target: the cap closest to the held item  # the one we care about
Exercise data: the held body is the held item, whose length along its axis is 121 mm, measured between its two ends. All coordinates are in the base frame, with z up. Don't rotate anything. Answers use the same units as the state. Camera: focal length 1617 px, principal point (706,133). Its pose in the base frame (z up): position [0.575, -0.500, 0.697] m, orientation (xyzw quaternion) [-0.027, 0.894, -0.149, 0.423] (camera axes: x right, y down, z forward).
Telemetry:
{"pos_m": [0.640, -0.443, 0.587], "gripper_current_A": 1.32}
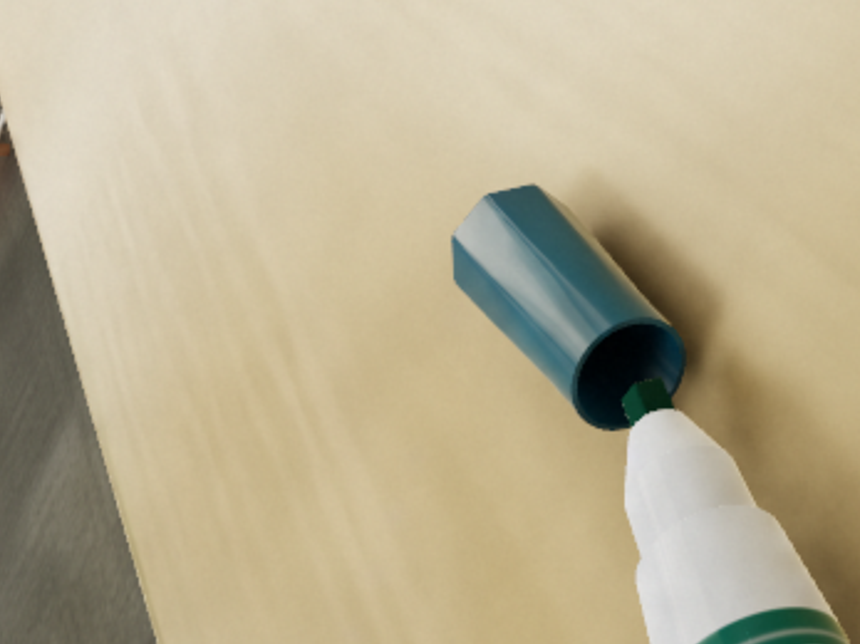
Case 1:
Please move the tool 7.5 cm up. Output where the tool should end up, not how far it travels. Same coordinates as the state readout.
[0.640, -0.443, 0.662]

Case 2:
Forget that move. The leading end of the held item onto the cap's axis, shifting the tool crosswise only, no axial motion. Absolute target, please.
[0.641, -0.442, 0.585]
